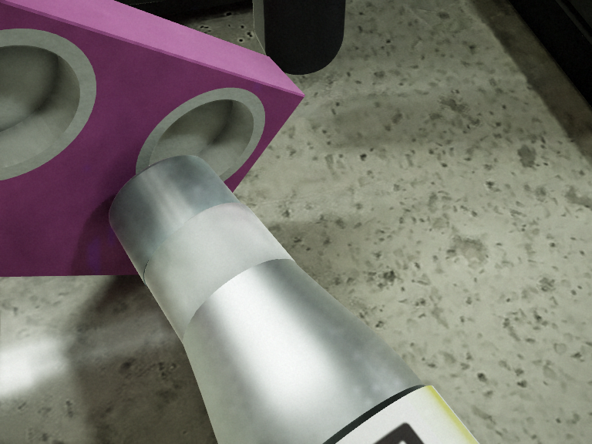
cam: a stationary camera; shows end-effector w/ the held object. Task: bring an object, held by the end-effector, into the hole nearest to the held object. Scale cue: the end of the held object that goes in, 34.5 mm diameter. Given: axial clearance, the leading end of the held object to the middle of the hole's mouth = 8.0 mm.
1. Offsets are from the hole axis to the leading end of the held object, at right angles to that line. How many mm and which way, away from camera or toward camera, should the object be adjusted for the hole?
5.9 mm away from the camera.
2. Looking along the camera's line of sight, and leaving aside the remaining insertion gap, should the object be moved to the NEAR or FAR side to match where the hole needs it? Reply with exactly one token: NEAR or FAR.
FAR
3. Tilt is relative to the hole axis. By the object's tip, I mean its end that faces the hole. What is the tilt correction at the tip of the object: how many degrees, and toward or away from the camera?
3° away from the camera
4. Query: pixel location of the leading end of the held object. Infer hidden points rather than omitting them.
(159, 193)
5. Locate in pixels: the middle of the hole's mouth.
(203, 147)
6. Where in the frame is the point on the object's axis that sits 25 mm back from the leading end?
(204, 257)
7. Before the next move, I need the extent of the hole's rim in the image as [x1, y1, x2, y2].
[148, 99, 253, 191]
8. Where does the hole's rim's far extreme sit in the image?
(221, 174)
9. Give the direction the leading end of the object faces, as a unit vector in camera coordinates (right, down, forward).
[-0.58, -0.72, 0.39]
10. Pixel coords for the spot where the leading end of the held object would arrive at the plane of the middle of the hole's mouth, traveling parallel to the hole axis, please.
(145, 175)
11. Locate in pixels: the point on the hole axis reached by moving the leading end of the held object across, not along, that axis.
(217, 164)
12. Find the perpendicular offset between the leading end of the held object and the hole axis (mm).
19.7
